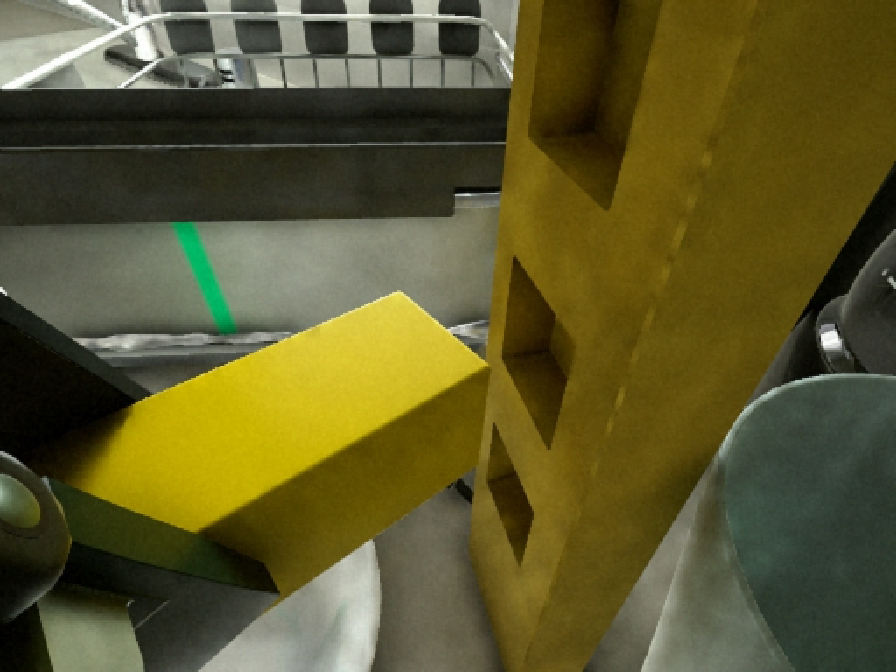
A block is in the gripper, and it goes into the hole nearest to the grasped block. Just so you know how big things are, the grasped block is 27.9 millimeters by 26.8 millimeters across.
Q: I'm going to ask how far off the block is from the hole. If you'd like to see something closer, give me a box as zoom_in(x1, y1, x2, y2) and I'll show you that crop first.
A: zoom_in(160, 110, 700, 650)
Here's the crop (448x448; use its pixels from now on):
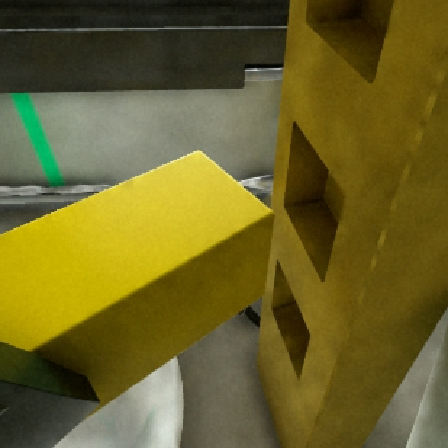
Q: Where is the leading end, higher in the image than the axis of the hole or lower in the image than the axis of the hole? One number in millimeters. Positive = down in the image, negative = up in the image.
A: 2
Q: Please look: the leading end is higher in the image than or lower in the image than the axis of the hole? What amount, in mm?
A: 2 mm lower
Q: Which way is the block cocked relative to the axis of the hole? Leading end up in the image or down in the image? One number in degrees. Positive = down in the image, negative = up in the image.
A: -16
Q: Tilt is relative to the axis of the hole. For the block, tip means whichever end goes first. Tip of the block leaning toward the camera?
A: No
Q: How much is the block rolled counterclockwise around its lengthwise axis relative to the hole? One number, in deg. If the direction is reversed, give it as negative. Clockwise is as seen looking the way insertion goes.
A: 0
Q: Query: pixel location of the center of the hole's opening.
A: (308, 201)
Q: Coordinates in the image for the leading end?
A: (233, 222)
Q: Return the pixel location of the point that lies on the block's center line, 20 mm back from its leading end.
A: (160, 263)
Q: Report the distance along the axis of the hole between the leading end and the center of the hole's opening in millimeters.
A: 19 mm
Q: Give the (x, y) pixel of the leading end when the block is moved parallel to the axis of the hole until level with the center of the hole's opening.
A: (307, 208)
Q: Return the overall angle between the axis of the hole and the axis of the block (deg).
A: 23
